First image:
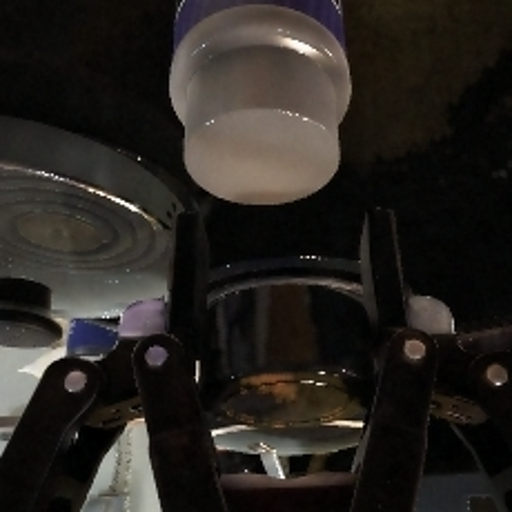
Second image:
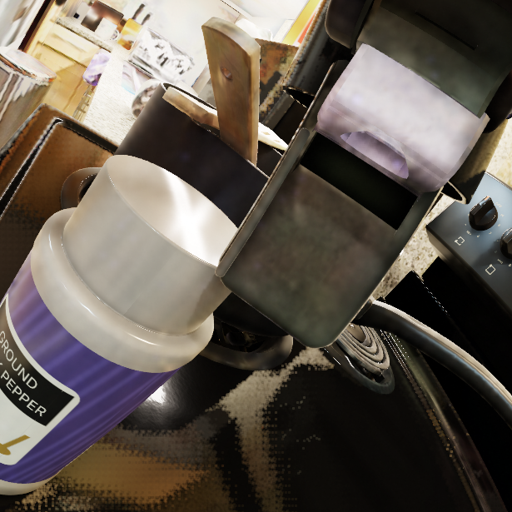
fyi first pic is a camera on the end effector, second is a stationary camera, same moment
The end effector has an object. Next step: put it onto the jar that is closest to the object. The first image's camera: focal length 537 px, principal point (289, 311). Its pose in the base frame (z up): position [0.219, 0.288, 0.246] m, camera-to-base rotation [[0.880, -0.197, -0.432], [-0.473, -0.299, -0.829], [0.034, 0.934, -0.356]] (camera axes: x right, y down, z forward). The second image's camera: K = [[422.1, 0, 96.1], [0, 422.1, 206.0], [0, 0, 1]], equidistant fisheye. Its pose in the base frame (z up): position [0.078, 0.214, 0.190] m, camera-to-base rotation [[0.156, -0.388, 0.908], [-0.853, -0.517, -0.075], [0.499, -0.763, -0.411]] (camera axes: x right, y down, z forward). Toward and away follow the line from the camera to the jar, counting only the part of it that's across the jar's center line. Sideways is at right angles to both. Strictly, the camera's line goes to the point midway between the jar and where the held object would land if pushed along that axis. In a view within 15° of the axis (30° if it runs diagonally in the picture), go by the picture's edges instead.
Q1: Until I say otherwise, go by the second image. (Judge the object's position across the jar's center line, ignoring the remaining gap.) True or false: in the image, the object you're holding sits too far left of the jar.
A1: False

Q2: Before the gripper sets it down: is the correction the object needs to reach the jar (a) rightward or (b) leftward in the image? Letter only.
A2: b

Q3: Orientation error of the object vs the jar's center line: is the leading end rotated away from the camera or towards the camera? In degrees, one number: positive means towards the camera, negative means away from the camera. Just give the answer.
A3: 1

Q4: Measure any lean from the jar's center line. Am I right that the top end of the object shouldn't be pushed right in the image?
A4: No
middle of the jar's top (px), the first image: (262, 163)
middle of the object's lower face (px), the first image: (284, 327)
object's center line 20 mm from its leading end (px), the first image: (287, 398)
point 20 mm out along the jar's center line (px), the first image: (263, 234)
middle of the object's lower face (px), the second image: (375, 143)
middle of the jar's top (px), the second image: (183, 208)
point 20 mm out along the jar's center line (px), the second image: (239, 132)
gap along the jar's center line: 35.4 mm
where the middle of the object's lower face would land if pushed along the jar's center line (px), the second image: (268, 275)
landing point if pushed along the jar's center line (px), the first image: (281, 212)
